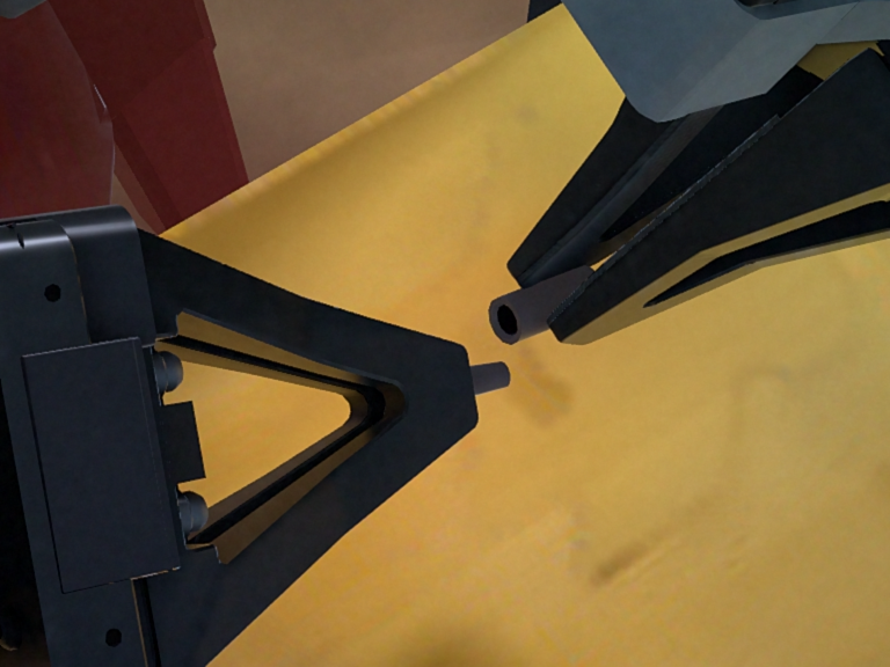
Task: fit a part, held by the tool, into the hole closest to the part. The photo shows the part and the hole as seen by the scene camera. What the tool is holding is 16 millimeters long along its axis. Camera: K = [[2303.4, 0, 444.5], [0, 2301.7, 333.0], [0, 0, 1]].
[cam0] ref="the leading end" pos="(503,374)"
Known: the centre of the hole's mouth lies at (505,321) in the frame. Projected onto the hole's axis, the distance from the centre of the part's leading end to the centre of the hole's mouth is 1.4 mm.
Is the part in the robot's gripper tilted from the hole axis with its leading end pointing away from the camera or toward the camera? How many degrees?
Toward, 3.7 degrees
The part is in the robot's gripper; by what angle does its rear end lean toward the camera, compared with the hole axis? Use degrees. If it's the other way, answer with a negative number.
-3.7
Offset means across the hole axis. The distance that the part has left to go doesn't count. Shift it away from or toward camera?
Toward
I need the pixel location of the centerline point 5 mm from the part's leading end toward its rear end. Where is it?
(478,379)
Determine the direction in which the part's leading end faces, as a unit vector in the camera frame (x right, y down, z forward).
[0.85, -0.16, 0.50]
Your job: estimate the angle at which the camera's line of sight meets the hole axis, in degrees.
54.4 degrees
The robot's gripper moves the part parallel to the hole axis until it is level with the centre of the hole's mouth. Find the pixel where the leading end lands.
(509,371)
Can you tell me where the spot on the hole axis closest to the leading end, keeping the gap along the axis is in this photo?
(498,323)
